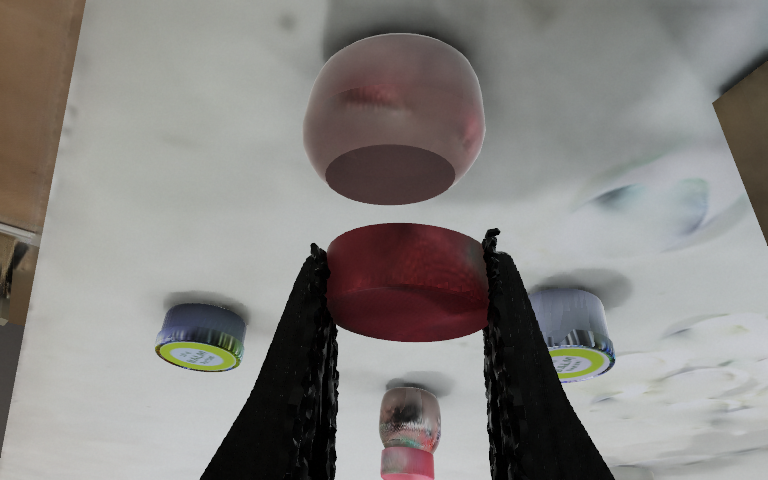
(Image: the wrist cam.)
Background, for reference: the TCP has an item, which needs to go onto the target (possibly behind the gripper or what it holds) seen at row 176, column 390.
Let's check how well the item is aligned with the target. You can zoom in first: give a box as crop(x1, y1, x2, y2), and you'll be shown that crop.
crop(220, 100, 540, 420)
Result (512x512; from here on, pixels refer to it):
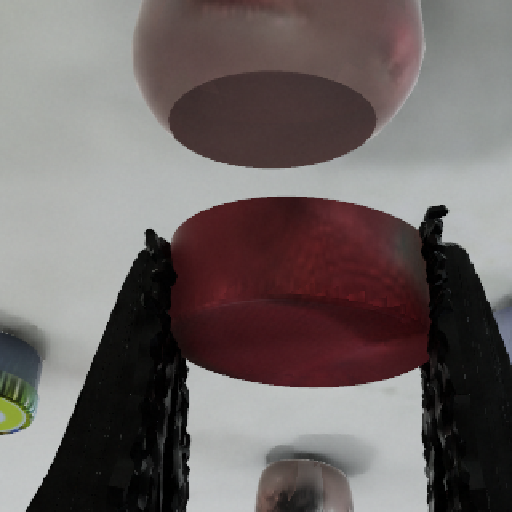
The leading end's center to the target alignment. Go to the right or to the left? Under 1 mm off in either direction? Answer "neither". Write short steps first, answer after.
Leading end at (300, 253), target at (272, 123)
Gap along the axis ≈ 15.0 mm
Pushed straight on, it lands at (302, 164)
Its miss has a component of 32.1 px to the right
Scale that way ≈ 7.25 px/mm
Offset = 32.1 / 7.25 = 4.4 mm
=> left
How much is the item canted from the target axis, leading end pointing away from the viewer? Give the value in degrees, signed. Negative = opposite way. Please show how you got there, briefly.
Leading end at (300, 253)
10 mm back along its center line: (298, 322)
If it were straight, that would be at (299, 320)
The difference has a component of 2.7 px away from the viewer
At about 3.69 px/mm, that's 2.7 / 3.69 = 0.7 mm
Its tail end leans asin(0.7 / 10) = 4° that way, so its leading end points toward the viewer
=> -4
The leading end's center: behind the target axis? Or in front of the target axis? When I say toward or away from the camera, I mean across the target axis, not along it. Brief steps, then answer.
Leading end at (300, 253), target at (272, 123)
Gap along the axis ≈ 15.0 mm
Pushed straight on, it lands at (302, 164)
Its miss has a component of 39.9 px away from the viewer
Scale that way ≈ 4.57 px/mm
Offset = 39.9 / 4.57 = 8.7 mm
=> behind
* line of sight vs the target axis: 50°
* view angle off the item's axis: 62°
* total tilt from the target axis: 4°
